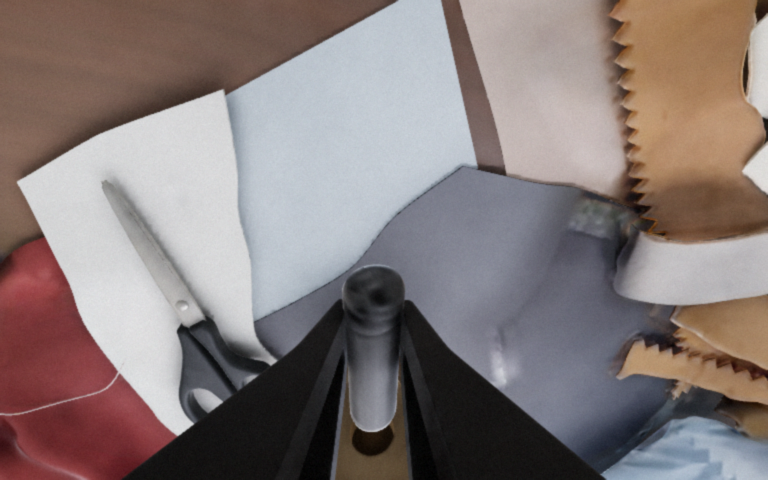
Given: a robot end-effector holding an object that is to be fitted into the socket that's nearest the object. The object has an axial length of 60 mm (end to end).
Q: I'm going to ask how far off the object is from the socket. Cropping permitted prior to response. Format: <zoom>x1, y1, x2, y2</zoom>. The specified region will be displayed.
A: <zoom>230, 180, 530, 480</zoom>
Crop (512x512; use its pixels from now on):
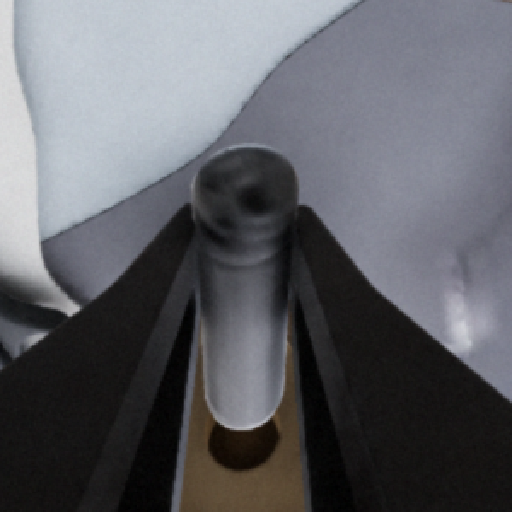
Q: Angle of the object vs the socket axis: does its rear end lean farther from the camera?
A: Yes
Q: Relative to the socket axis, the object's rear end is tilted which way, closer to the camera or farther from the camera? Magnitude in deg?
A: 16° farther
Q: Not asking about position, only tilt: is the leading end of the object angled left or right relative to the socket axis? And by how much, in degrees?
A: 3° left
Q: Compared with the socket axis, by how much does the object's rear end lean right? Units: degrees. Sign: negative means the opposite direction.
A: 3
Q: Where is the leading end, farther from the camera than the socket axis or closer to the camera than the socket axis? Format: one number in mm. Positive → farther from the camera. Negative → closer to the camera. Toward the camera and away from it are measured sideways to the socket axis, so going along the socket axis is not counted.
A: -3.8
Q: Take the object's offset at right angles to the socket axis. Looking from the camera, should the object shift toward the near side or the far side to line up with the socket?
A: Far side
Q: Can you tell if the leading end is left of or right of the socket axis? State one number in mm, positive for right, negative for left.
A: 0.8
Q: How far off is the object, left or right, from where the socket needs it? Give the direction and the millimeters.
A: 0.8 mm right
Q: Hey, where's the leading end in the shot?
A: (243, 401)
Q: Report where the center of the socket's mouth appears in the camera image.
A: (242, 428)
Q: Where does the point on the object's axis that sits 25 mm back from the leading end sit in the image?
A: (242, 318)
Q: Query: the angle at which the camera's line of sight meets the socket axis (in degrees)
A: 16
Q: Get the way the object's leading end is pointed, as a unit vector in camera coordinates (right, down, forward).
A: [-0.01, 0.86, 0.51]
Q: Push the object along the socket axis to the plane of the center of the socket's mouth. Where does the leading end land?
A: (247, 444)
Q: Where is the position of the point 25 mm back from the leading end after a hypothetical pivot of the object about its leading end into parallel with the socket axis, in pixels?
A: (238, 354)
